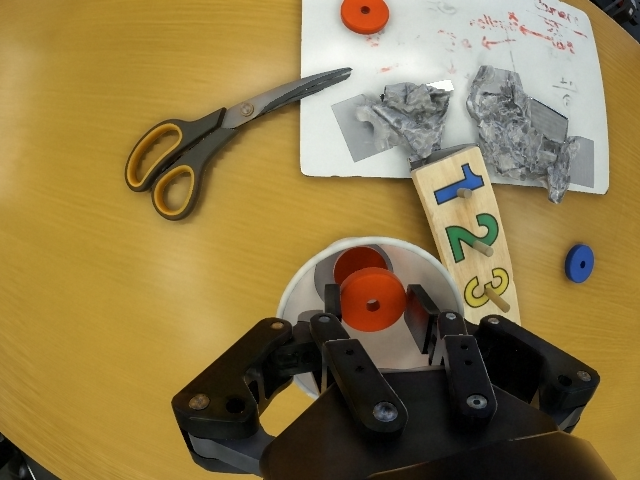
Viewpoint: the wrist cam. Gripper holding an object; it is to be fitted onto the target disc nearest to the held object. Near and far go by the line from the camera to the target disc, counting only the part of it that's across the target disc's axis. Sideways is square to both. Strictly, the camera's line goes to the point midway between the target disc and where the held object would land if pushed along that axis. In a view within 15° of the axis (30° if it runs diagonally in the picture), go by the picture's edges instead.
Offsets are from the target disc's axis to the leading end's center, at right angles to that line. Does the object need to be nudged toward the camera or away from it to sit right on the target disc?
Toward it
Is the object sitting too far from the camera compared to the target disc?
Yes
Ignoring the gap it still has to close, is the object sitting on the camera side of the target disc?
No
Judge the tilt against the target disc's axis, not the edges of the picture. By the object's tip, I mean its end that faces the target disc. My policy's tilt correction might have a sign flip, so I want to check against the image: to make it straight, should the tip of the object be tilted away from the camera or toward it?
The tip should be tilted away from the camera.
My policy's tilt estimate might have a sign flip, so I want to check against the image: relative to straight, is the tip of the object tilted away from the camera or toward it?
The tip is tilted toward the camera.
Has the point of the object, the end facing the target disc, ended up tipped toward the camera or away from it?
Toward the camera
